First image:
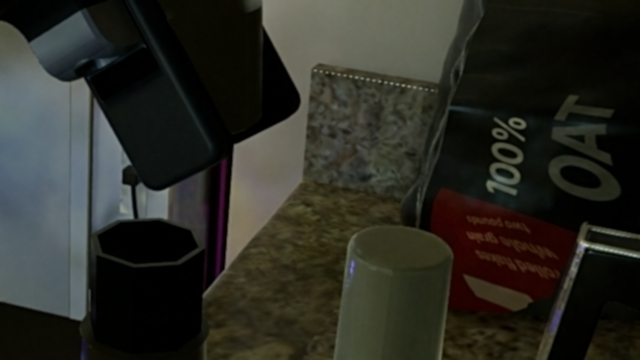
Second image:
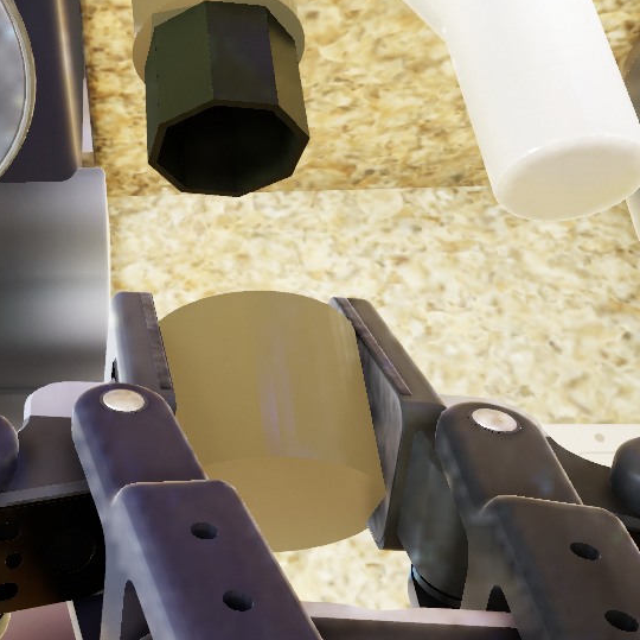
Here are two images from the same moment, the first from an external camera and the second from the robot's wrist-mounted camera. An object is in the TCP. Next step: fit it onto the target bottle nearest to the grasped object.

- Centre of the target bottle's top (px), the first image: (147, 241)
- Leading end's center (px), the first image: (189, 116)
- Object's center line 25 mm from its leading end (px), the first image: (186, 3)
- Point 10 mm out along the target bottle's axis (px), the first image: (148, 201)
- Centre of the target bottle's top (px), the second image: (226, 151)
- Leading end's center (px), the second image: (247, 347)
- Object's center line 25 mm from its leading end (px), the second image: (265, 505)
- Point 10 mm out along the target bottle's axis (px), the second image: (231, 200)
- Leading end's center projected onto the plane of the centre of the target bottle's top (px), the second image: (231, 181)
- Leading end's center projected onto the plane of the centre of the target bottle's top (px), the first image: (183, 246)
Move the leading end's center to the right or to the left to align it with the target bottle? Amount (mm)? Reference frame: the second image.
0 mm
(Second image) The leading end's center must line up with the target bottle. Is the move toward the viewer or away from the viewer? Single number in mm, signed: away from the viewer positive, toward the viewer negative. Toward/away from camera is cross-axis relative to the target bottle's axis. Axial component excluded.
-8
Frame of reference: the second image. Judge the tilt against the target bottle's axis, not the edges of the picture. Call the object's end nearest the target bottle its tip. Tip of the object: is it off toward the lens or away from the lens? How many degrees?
Away from the lens, 4°
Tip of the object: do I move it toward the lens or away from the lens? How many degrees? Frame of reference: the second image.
Toward the lens, 4°
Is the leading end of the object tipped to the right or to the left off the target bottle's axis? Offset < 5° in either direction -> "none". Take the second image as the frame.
none
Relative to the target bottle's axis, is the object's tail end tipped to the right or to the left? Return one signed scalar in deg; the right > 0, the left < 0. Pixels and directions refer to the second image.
1
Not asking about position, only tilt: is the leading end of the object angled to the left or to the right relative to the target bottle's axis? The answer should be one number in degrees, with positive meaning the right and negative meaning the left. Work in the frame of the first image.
3
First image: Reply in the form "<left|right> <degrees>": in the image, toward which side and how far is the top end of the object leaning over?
left 3
